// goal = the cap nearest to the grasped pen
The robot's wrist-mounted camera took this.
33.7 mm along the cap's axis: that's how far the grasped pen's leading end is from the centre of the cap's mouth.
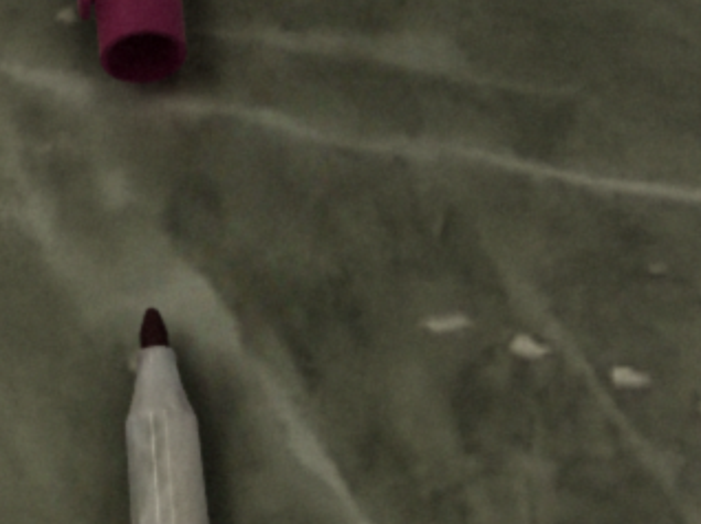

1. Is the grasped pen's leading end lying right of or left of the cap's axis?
left
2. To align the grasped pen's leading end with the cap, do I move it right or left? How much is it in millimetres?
2 mm right
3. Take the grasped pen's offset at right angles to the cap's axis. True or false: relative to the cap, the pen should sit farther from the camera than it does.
False
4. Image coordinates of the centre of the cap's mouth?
(143, 58)
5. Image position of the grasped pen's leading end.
(151, 308)
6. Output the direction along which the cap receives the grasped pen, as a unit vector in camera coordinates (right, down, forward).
[-0.07, -0.91, 0.40]
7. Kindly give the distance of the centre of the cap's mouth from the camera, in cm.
16.1 cm
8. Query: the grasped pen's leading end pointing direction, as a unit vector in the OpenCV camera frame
[-0.07, -0.91, 0.40]
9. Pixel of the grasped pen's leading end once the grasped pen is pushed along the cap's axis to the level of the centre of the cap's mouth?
(129, 67)
